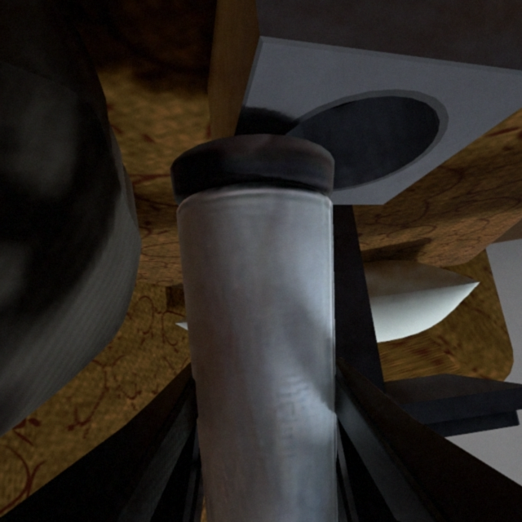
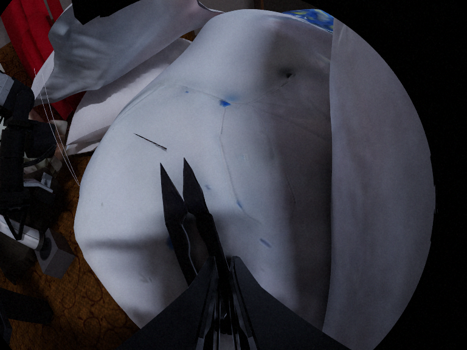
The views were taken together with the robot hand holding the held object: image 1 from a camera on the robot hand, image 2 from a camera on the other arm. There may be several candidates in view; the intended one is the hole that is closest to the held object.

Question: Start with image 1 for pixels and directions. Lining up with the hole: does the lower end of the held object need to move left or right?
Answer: right

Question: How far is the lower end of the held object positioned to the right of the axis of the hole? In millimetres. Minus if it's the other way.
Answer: -29

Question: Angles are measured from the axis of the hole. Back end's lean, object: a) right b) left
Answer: b

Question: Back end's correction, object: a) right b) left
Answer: a

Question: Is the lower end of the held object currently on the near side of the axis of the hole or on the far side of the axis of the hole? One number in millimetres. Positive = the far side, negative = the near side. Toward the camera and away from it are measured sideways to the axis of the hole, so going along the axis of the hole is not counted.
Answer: -8

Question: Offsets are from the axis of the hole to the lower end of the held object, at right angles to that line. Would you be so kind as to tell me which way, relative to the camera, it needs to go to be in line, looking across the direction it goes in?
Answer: Away from the camera

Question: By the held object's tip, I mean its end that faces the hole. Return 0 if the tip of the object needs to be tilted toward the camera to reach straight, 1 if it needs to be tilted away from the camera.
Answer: 1

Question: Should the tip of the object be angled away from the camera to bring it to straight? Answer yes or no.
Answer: yes
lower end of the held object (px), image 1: [252, 175]
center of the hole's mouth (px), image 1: [350, 153]
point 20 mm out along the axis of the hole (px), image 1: [361, 215]
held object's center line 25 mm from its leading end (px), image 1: [258, 259]
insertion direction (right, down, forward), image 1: [-0.10, -0.97, 0.23]
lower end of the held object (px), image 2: [39, 241]
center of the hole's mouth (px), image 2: [45, 248]
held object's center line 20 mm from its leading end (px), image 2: [32, 238]
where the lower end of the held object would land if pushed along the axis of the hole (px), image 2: [41, 242]
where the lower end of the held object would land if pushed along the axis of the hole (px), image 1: [251, 159]
